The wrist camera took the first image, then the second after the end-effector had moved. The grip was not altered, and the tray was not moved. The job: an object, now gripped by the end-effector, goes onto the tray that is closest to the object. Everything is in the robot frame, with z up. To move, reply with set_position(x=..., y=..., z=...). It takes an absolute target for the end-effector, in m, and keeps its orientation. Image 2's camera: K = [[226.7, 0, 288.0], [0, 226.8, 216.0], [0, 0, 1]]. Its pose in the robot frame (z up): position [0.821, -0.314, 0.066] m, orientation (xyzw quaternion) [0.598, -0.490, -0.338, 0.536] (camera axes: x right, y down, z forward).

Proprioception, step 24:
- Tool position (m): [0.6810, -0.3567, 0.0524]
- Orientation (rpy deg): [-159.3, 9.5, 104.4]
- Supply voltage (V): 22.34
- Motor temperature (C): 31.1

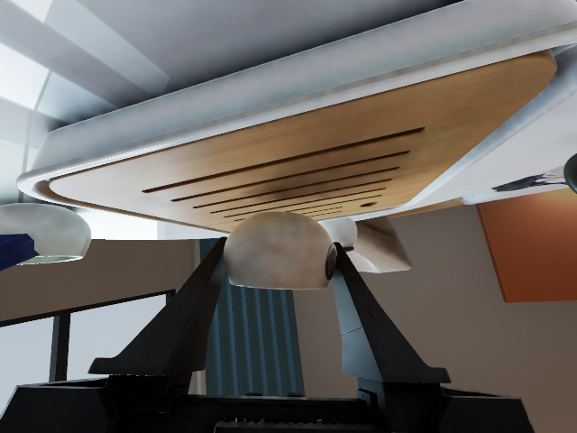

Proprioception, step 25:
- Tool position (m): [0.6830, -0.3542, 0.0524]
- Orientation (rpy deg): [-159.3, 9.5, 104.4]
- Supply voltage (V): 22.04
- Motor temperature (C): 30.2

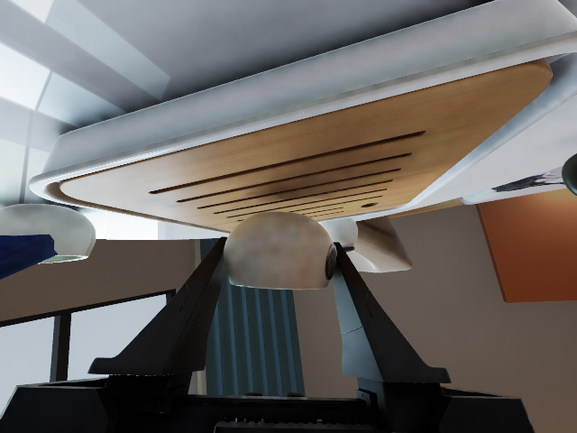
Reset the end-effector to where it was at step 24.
set_position(x=0.6810, y=-0.3567, z=0.0524)

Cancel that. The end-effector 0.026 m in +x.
set_position(x=0.7090, y=-0.3542, z=0.0524)
